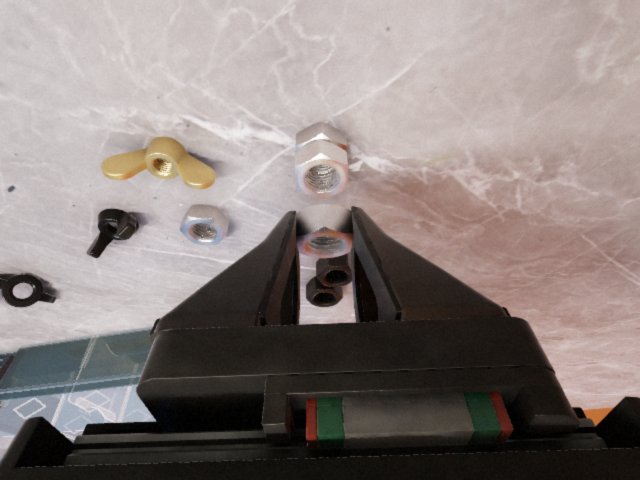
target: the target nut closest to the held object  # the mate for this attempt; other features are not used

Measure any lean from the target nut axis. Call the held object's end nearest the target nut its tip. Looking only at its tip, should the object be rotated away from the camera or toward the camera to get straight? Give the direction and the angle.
Away from the camera, 14°
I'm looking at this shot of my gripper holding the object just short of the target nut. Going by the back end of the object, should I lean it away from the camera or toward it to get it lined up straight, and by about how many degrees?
Toward the camera, 14°
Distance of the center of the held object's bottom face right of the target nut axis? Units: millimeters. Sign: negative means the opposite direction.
1
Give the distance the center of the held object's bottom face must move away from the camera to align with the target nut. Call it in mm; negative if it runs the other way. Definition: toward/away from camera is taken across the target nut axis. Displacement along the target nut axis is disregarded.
3
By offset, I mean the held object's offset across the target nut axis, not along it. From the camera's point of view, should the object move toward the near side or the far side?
Toward the far side.
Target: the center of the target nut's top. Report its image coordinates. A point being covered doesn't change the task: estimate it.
(321, 179)
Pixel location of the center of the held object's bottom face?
(324, 219)
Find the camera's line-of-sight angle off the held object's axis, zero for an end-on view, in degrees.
60°
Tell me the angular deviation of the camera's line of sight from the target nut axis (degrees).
40°
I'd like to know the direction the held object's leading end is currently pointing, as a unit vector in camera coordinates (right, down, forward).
[-0.03, -0.89, 0.45]
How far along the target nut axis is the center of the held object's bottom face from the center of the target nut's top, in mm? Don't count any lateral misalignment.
27 mm
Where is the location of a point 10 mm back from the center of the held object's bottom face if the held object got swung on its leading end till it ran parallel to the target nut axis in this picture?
(324, 238)
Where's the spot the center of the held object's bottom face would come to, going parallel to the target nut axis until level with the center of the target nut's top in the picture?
(322, 174)
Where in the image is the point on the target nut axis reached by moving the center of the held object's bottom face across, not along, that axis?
(322, 223)
